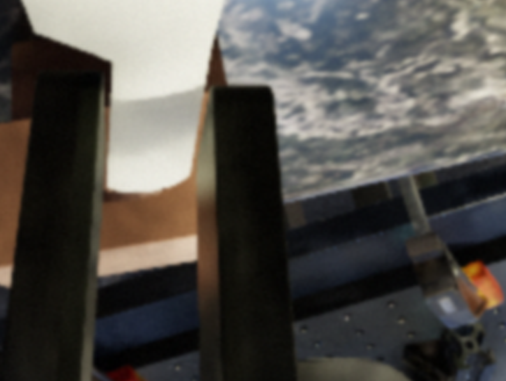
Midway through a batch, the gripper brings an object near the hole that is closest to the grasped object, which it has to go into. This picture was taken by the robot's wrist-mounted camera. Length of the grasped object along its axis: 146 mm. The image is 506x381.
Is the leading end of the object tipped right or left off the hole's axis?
left
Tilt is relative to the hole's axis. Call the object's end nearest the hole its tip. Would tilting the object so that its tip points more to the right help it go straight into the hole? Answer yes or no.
yes
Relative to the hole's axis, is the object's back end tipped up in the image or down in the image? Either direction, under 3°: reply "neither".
neither
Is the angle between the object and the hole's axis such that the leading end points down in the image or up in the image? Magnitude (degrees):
0°
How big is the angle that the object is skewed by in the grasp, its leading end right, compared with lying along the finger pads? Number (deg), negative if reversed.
2
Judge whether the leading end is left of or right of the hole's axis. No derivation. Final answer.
right
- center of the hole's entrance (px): (127, 193)
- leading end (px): (149, 187)
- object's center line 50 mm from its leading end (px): (147, 108)
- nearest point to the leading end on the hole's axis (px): (119, 178)
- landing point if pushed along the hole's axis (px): (154, 202)
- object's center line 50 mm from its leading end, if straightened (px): (120, 110)
